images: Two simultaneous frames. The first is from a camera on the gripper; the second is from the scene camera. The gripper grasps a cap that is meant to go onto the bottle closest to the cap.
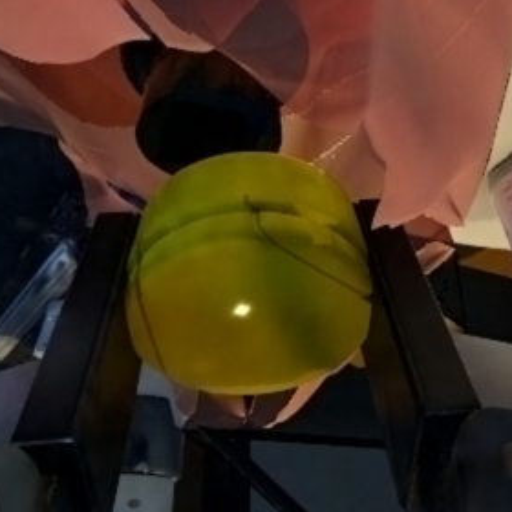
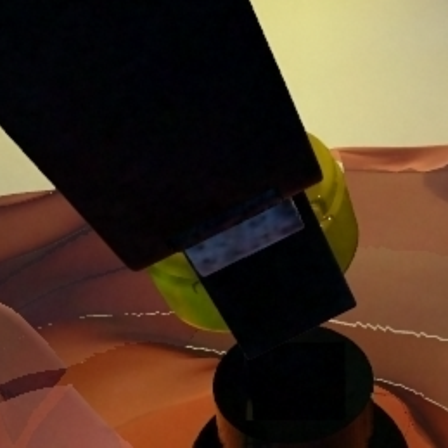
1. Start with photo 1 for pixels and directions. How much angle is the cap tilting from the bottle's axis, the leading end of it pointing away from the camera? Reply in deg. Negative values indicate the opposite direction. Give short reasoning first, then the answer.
Leading end at x=250, y=240
10 mm back along its center line: x=250, y=286
If it were straight, that would be at x=250, y=294
The difference has a component of 6.8 px closer to the camera
At about 2.67 px/mm, that's 6.8 / 2.67 = 2.5 mm
Its rear end leans asin(2.5 / 10) = 14° that way, so its leading end points farther from the camera
=> 14
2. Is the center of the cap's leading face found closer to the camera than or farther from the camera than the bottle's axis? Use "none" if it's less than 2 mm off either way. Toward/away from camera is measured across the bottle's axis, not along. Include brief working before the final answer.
Photo 1: leading end at x=250, y=240, bottle at x=209, y=140
Photo 2: leading end at x=259, y=253, bottle at x=293, y=379
Let g be the gap along the axis, d the offset away from photo 1's camera, and s the offset to the right in photo 1
s ≈ 8.9 mm
In photo 1 it looks 17.6 mm out along the axis: 0.76 g + 0.64 d - 0.03 s = 17.6
In photo 2 it looks -4.9 mm across the axis (right is positive): 0.99 d - 0.14 s = -4.9
Solving: g = 26.6 mm, d = -3.7 mm
=> closer
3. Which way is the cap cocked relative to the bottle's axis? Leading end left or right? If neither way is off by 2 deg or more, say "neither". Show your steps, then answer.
Leading end at x=250, y=240
10 mm back along its center line: x=250, y=286
If it were straight, that would be at x=250, y=294
The difference has a component of 0.4 px left
At about 6.04 px/mm, that's 0.4 / 6.04 = 0.1 mm
Its rear end leans asin(0.1 / 10) = 1° that way, so its leading end points right
=> neither
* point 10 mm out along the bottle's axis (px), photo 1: x=206, y=176
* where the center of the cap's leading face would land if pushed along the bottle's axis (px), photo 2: x=267, y=351
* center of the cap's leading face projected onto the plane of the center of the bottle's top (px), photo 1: x=250, y=130
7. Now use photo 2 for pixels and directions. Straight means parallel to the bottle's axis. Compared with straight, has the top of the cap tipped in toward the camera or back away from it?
It has tipped 2 degrees in toward the camera.
